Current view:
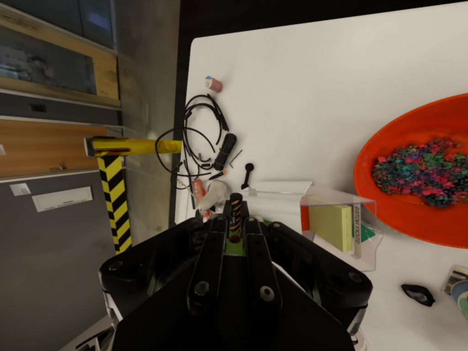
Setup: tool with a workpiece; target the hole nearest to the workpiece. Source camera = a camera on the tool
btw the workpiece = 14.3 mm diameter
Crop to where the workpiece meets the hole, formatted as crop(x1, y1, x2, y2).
crop(190, 170, 290, 270)
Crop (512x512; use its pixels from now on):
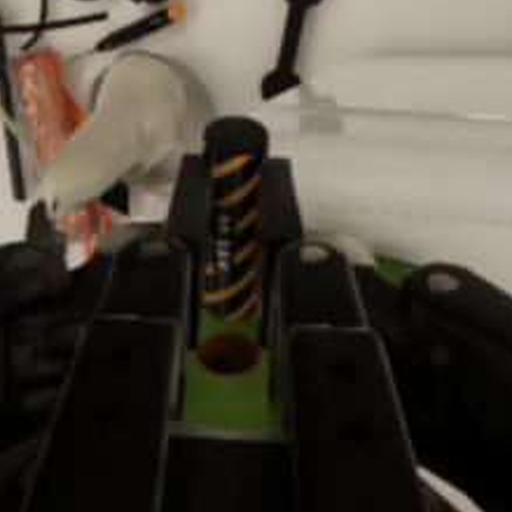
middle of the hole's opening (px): [227, 353]
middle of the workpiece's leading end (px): [230, 302]
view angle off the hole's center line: 51.6°
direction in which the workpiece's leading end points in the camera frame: [-0.02, 0.90, 0.44]
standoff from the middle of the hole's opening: 17.9 mm
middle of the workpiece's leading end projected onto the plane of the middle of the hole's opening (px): [228, 364]

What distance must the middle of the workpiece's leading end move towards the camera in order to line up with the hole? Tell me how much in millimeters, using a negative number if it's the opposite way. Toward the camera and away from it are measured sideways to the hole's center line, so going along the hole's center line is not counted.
-4.1

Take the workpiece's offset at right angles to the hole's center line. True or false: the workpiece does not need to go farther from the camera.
False

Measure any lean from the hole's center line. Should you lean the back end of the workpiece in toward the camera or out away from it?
away

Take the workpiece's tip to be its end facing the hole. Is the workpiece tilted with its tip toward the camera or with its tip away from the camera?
It's tilted 12.8° with its tip away from the camera.
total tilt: 12.8°
